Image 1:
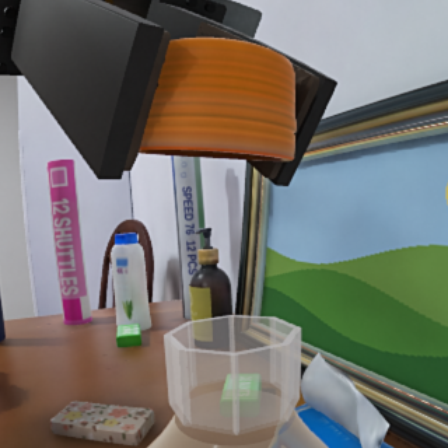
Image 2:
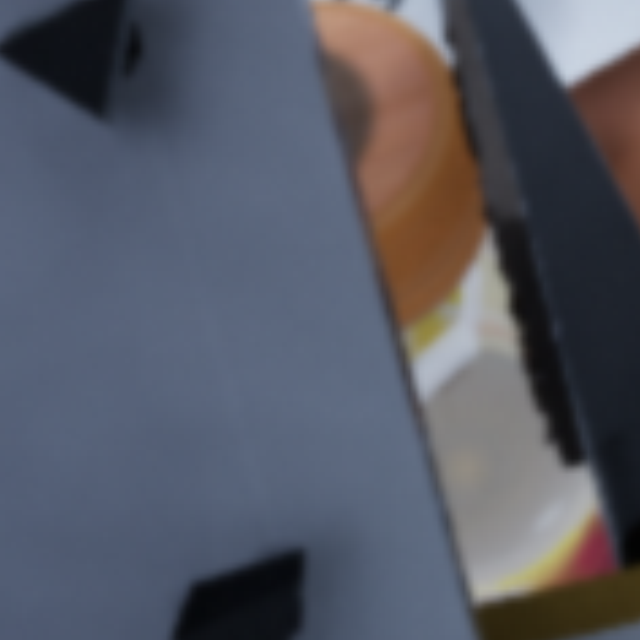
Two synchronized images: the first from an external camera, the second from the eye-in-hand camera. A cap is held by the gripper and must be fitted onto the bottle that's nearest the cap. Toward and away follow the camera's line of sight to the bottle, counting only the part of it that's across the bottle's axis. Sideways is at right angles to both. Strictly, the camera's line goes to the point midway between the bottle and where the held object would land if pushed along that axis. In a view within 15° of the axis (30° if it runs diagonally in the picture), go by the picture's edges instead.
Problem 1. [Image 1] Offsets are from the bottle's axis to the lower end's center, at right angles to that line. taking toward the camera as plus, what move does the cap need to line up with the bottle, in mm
+2.0 mm
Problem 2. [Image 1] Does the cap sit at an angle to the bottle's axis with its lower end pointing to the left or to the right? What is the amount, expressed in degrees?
8° left
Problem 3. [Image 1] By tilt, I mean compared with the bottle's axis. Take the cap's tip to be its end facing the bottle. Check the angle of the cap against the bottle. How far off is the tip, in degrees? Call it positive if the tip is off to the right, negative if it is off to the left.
-8°
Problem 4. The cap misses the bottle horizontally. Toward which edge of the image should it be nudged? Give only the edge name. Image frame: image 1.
right
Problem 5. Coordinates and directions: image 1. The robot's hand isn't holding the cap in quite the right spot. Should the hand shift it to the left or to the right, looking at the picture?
It should shift it to the right.
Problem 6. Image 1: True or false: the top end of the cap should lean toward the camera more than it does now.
False
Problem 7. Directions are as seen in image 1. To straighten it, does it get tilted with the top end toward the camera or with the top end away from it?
Top away
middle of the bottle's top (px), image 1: [232, 331]
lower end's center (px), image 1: [209, 154]
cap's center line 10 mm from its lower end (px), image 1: [211, 103]
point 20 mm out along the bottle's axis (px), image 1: [227, 226]
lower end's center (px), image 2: [343, 213]
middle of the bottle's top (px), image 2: [378, 283]
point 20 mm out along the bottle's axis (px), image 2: [354, 232]
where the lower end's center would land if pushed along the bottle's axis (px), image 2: [386, 303]
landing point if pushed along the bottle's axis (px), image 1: [221, 329]
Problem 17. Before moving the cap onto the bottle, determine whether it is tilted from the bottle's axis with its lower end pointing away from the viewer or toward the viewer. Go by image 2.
toward
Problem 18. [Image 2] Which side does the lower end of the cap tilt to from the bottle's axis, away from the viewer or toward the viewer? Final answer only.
toward
